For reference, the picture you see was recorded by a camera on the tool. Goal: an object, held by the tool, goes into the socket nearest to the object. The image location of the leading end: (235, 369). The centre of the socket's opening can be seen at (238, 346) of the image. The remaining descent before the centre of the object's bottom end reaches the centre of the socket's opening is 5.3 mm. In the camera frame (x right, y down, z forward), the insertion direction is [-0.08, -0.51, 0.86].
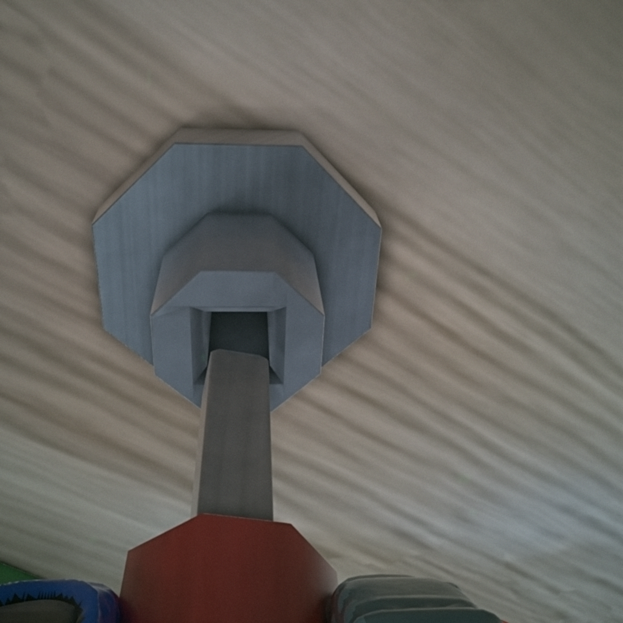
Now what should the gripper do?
Roll the object 11° counterclockwise, as seen from its rear end. Then push it straight in.
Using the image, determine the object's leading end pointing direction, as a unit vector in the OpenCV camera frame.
[-0.07, -0.52, 0.85]
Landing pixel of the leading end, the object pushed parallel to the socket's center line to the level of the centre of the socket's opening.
(235, 347)
